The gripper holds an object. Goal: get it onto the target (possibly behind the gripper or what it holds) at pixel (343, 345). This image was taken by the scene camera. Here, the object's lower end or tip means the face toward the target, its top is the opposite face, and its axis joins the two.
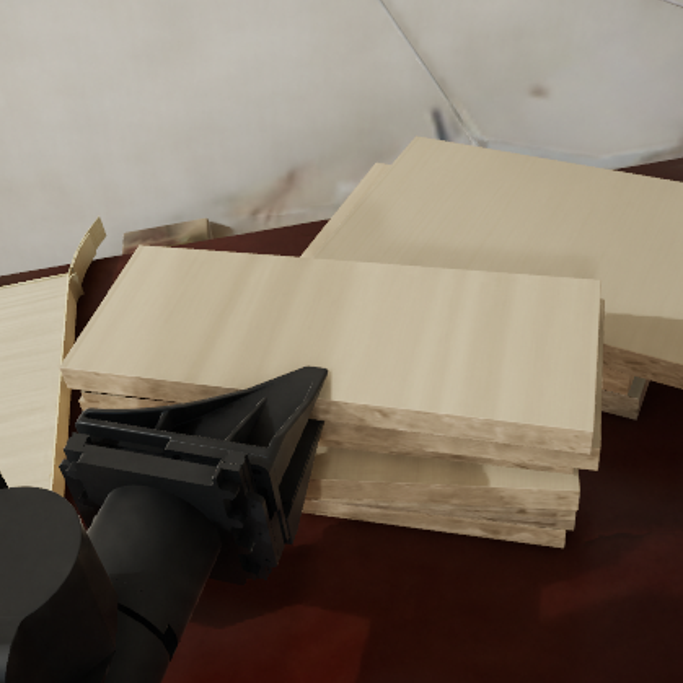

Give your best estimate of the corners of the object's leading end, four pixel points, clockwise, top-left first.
[145, 265], [598, 302], [590, 454], [67, 388]
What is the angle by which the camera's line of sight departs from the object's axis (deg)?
47
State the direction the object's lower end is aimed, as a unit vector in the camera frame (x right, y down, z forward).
[0.12, 0.75, 0.65]
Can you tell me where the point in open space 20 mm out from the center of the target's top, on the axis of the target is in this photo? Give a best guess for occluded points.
[339, 319]
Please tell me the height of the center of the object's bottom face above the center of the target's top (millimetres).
3.9
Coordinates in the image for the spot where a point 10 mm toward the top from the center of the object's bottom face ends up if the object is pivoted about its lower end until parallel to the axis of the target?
[331, 332]
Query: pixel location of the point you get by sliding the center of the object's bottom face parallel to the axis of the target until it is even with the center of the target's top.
[334, 350]
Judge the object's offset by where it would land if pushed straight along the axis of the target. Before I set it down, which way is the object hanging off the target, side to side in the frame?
Left
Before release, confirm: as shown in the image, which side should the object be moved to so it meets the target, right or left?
Right
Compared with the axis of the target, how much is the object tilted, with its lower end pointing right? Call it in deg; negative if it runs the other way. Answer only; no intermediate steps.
-1
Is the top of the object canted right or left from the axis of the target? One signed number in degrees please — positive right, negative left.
1
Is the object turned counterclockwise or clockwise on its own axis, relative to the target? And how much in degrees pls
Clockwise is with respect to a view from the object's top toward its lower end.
1 degree clockwise
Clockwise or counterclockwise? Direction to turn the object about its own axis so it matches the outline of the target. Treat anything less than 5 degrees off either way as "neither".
neither
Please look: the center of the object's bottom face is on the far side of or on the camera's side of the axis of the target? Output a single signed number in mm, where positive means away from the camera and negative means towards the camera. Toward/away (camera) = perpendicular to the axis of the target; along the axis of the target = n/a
-3.1
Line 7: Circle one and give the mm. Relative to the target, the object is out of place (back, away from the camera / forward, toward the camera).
Forward, toward the camera, 3.1 mm
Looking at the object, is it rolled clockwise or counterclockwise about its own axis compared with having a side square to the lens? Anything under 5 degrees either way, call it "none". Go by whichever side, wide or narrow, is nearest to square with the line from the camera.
clockwise
